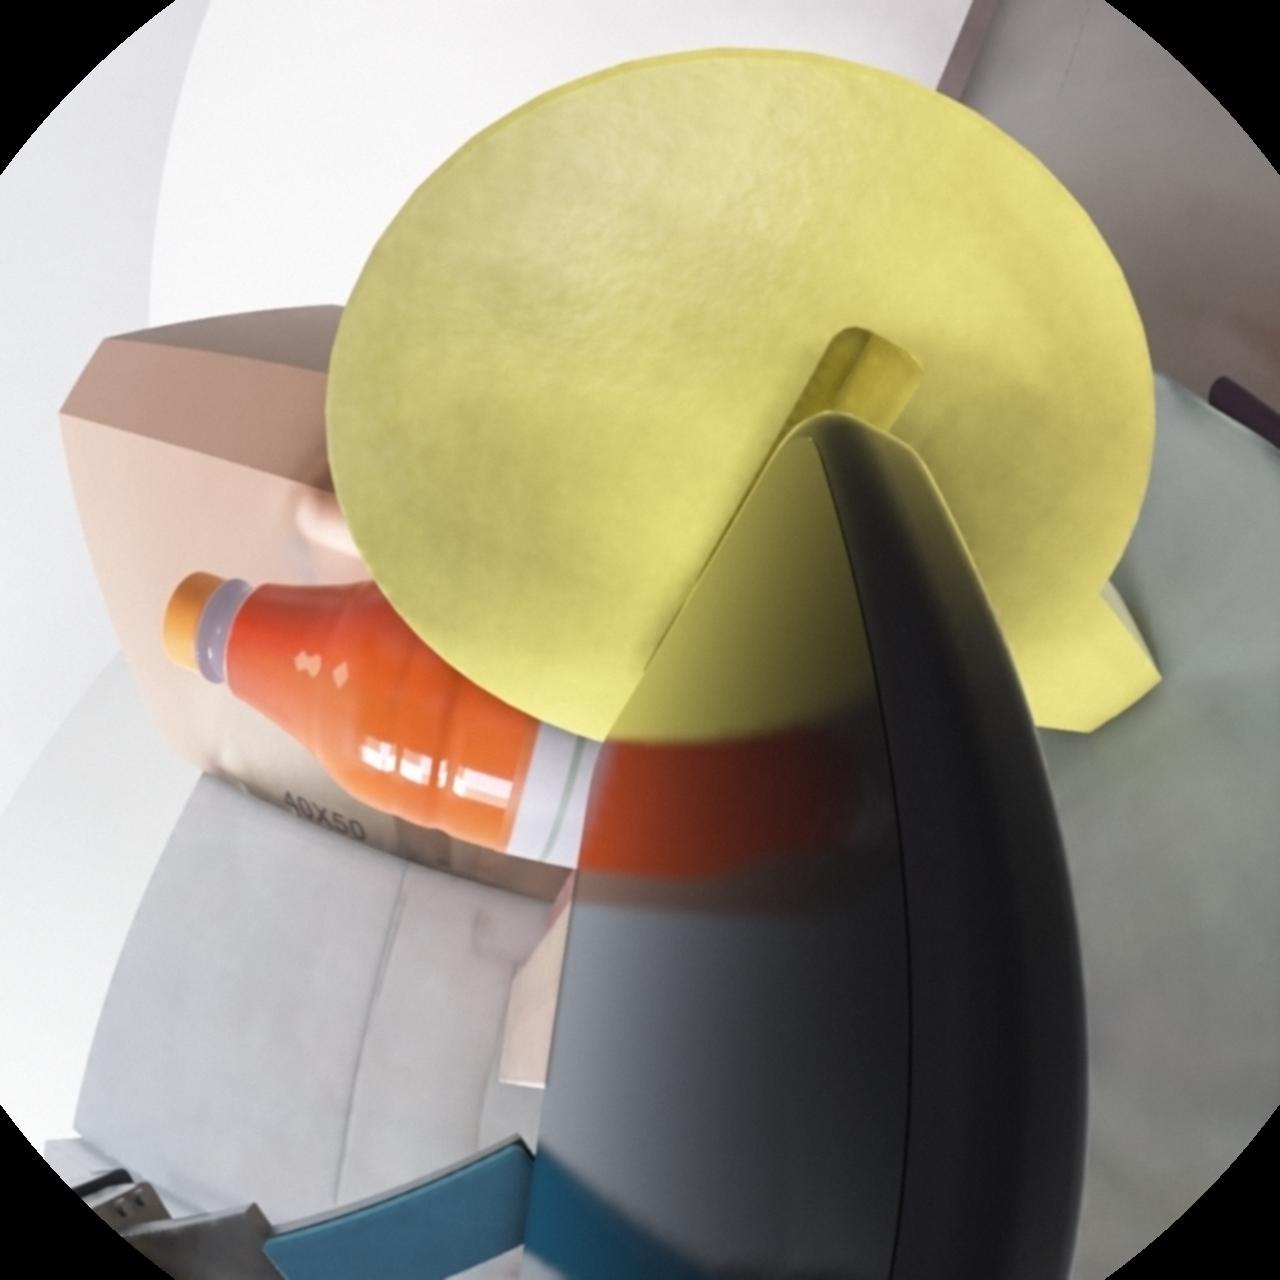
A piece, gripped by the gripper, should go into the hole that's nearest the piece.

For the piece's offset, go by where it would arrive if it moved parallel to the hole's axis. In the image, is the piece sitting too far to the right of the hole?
No
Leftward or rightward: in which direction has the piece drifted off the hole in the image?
Leftward
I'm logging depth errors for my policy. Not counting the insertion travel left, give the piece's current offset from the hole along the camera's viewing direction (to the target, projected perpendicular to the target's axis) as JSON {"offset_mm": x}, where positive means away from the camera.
{"offset_mm": -3.3}
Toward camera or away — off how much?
3.3 mm toward the camera.
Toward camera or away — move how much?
3.3 mm away from the camera.
